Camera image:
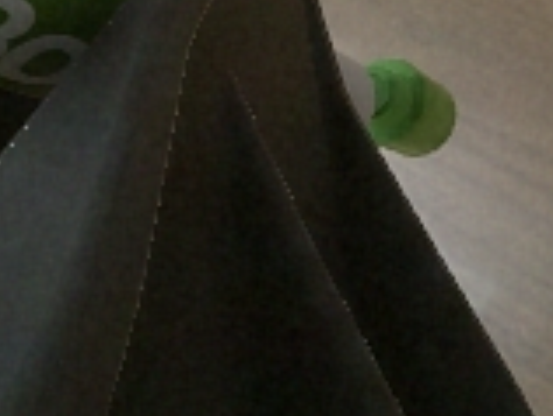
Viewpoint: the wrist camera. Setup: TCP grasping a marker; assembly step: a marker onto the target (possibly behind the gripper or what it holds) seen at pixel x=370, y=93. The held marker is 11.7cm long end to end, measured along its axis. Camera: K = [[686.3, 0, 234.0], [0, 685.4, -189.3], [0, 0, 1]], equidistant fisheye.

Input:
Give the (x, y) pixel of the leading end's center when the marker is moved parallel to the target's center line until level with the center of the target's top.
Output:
(353, 114)
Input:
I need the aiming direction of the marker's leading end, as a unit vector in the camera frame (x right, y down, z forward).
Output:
[0.52, 0.48, 0.71]
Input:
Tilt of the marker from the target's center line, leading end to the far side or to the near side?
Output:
far side
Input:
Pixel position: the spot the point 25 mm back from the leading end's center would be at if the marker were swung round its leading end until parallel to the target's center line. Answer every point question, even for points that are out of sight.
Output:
(250, 67)
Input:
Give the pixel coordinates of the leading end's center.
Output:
(327, 103)
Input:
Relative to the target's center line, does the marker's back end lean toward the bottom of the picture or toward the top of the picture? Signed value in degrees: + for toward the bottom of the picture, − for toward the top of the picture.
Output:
3
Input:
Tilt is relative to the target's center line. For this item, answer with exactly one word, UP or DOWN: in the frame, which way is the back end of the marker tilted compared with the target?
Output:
DOWN
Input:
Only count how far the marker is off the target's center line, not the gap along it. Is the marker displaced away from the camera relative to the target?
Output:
Yes
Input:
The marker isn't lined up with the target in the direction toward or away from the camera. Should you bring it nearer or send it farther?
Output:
Nearer
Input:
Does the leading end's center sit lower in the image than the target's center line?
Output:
yes
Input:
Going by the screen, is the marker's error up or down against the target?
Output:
The error is down on the screen.
